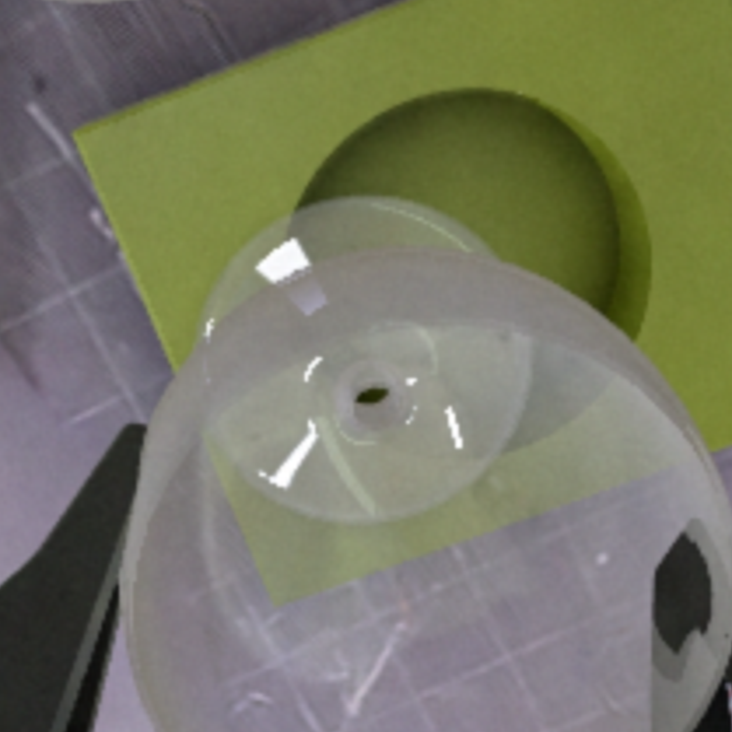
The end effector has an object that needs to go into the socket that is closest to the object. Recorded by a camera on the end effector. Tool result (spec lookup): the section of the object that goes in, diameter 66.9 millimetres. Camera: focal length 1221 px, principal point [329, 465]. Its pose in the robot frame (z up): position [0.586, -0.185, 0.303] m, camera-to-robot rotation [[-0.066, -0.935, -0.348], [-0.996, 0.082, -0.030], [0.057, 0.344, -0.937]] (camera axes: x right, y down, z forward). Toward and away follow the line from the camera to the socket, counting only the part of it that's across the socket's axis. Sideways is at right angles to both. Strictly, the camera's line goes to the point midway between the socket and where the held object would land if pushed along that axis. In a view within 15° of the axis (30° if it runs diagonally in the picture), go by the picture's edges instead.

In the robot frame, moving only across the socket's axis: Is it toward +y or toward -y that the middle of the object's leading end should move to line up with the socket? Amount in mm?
21 mm -y
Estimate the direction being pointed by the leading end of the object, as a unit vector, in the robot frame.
[0.01, 0.00, -1.00]
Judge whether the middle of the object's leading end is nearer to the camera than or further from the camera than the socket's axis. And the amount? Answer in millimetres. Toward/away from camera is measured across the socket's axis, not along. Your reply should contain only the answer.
5 mm further
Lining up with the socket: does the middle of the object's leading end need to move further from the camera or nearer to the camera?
nearer
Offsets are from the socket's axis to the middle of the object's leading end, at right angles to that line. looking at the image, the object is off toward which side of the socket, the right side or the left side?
the left side
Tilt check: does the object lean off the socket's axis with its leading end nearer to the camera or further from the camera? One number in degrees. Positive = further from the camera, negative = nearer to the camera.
-1
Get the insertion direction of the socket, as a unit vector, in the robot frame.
[0.00, 0.00, -1.00]
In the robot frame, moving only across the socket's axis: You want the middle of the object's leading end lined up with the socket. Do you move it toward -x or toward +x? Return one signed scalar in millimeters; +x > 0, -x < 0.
15
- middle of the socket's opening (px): [466, 283]
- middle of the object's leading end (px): [363, 366]
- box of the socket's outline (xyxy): [280, 89, 651, 458]
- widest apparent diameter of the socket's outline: 380 px
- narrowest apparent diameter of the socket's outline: 360 px
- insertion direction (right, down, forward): [-0.06, -0.34, 0.94]
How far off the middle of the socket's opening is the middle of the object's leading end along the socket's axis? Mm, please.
Hard to tell from this far: roughly 0 to 16 mm. A closer look would help.
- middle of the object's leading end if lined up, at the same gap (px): [467, 284]
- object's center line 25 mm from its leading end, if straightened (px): [375, 404]
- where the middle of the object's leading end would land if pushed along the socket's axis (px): [363, 366]
